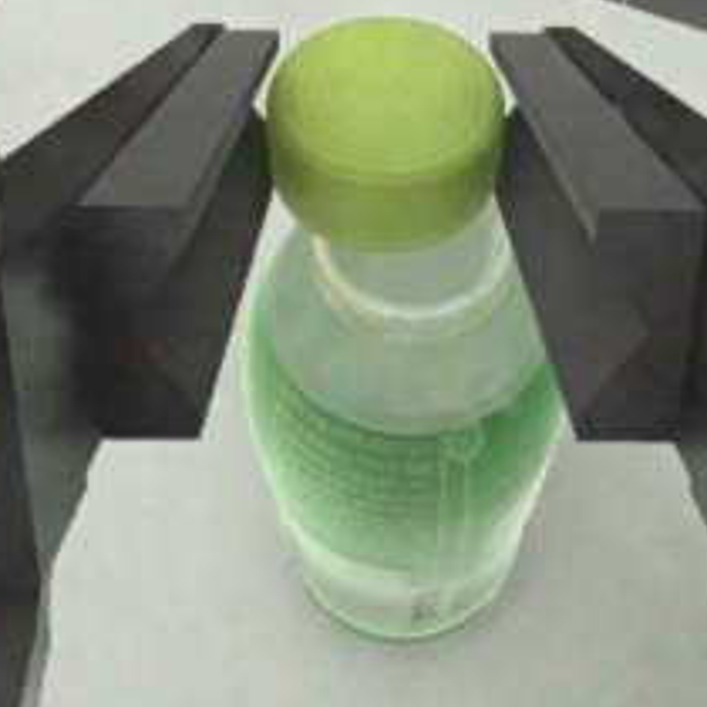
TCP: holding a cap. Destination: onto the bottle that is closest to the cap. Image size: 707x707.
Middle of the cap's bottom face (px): [384, 158]
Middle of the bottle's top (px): [414, 185]
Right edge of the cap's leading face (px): [499, 161]
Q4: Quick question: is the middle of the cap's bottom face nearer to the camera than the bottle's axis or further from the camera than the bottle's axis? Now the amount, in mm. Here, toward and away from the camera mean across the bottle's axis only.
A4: Nearer, 2.2 mm
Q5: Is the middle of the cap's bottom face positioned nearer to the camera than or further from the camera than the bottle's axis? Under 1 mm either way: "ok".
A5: Nearer
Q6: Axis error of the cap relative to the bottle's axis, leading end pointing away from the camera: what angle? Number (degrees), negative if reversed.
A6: -1.6
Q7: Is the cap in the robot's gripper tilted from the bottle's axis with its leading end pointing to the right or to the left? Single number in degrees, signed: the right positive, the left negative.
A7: -0.3
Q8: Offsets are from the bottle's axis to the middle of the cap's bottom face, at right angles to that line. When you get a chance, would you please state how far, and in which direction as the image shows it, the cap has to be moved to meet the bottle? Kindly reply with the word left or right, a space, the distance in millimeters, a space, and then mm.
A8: right 4.1 mm
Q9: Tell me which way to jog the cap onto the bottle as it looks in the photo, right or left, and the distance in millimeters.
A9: Right, 4.1 millimeters
